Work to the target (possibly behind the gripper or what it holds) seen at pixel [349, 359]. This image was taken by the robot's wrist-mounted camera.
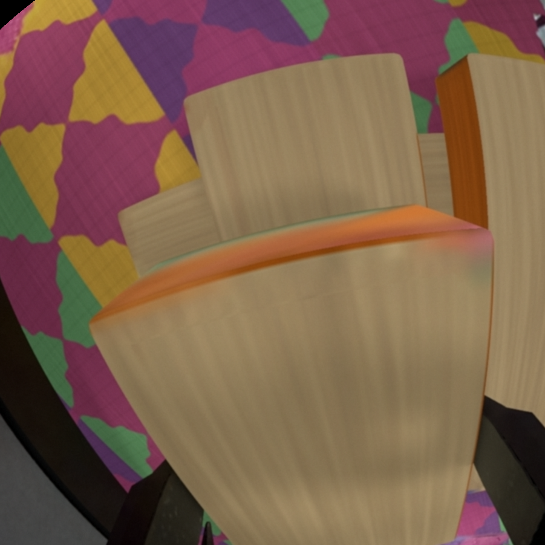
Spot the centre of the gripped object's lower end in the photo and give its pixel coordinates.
x=321, y=388
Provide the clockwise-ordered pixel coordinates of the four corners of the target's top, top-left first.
x=180, y=98, x=402, y=51, x=433, y=503, x=318, y=521
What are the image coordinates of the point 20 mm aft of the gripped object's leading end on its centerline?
x=326, y=428
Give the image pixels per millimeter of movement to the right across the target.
2.3
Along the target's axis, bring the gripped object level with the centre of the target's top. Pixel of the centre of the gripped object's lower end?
x=321, y=347
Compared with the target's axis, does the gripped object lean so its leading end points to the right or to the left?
Left
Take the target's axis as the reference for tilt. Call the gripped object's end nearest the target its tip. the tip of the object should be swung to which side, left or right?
right
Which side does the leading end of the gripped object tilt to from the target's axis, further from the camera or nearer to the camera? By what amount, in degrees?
1° nearer
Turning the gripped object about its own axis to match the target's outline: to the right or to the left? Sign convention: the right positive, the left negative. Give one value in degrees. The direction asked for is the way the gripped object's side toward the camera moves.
0
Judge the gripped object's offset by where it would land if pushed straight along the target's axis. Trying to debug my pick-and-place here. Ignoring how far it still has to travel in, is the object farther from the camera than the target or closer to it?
Closer
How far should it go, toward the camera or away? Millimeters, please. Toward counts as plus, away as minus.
-7.1 mm
